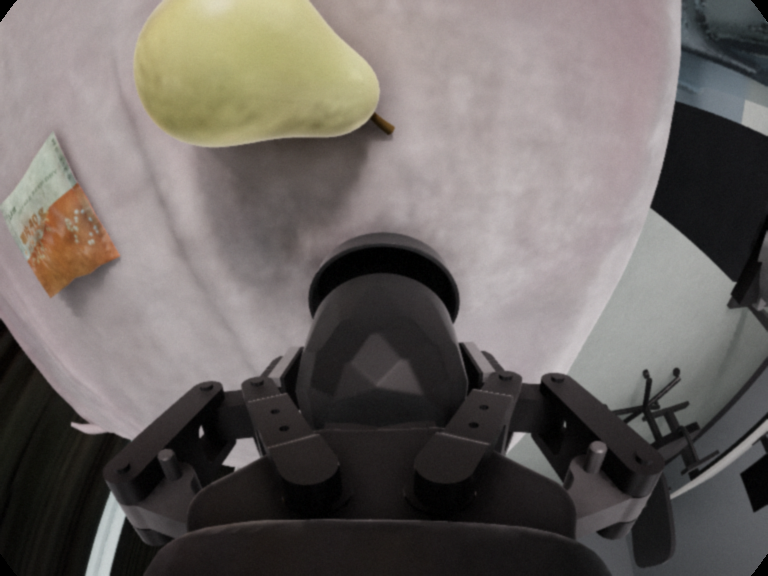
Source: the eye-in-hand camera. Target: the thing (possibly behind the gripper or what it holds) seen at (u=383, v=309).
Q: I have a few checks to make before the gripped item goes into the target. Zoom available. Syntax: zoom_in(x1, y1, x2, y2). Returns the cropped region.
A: zoom_in(230, 150, 570, 490)
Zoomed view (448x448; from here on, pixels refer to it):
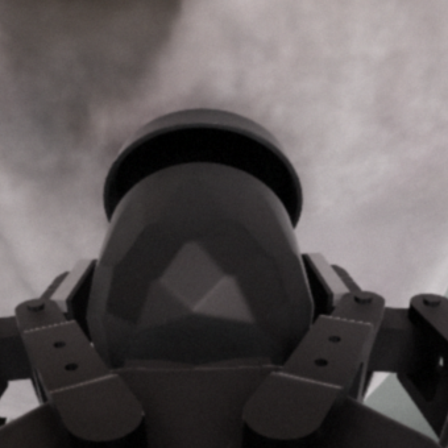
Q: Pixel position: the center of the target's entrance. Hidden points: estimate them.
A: [202, 210]
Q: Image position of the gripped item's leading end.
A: [200, 251]
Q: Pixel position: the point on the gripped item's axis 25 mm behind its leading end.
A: [200, 288]
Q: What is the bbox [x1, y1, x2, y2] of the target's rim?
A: [108, 128, 296, 272]
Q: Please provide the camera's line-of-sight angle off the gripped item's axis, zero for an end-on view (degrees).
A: 31.7
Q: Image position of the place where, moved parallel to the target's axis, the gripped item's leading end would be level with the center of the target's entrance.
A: [201, 226]
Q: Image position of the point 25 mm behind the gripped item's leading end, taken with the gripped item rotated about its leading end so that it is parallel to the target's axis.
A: [198, 301]
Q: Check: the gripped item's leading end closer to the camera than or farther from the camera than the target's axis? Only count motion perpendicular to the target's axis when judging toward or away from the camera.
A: Farther
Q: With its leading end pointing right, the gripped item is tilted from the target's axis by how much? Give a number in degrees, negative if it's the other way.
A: -1.1
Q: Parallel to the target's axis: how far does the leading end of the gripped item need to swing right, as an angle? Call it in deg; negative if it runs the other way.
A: 1.1
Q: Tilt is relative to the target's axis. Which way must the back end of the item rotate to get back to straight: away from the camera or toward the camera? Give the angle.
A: Away from the camera, 15.3°
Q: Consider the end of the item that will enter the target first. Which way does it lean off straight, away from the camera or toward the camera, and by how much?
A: Away from the camera, 15.3°
